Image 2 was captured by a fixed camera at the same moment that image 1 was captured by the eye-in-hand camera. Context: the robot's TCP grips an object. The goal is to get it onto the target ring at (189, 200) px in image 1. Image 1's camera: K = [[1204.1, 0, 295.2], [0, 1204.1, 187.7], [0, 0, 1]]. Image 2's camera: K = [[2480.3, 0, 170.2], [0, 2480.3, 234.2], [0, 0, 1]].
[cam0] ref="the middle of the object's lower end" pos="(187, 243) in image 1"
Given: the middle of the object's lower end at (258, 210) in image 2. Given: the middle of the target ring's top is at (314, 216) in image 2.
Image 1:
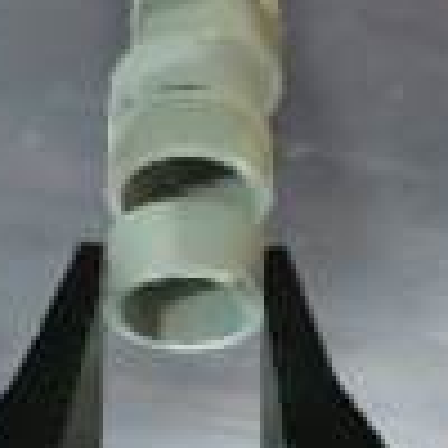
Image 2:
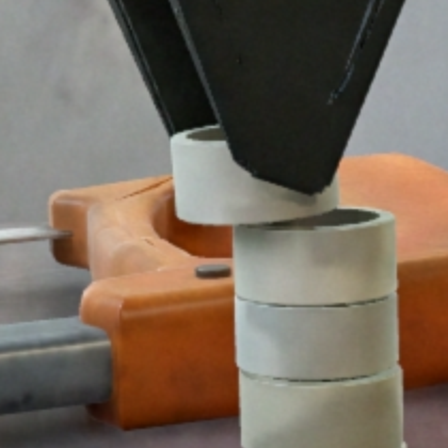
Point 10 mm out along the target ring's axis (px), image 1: (188, 264)
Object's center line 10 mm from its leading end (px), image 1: (186, 309)
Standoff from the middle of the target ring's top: 1.3 mm
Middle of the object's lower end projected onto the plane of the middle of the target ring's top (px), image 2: (258, 220)
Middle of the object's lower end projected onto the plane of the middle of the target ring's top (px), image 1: (187, 235)
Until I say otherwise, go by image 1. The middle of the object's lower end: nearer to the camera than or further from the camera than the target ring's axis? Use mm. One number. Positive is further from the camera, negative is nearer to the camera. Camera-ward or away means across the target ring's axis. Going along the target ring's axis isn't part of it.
+7.6
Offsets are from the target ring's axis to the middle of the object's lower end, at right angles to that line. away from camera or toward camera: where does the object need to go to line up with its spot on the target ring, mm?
toward camera, 7.6 mm
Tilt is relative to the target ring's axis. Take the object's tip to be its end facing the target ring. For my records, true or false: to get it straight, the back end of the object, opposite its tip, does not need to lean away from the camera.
True
